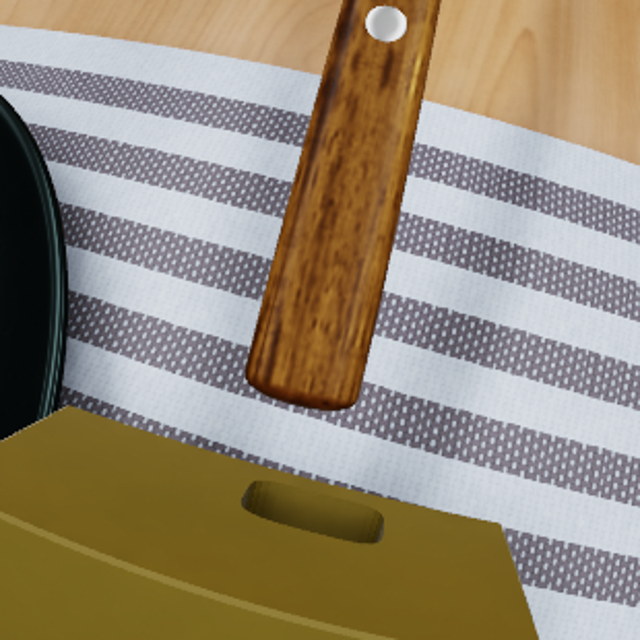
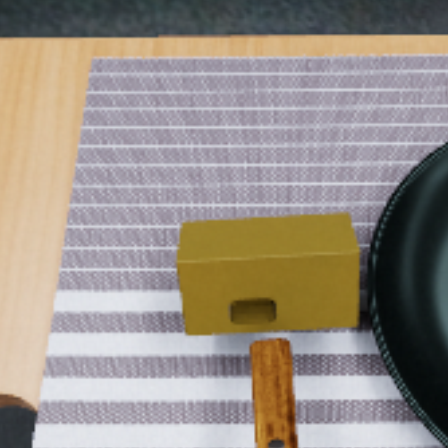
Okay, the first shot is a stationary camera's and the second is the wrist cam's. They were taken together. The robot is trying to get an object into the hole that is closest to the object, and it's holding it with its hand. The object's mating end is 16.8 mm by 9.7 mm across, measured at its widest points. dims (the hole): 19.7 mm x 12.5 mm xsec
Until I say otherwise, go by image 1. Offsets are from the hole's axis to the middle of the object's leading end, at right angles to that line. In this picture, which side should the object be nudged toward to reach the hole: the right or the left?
It should be nudged toward the right.
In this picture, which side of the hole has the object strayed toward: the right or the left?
It has strayed toward the left.
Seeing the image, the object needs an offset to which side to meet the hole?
The right
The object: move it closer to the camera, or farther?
Closer
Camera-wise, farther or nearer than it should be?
Farther
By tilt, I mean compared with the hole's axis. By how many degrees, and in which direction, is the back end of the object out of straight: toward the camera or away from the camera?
7°, away from the camera
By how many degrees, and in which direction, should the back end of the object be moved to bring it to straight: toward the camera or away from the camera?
7°, toward the camera
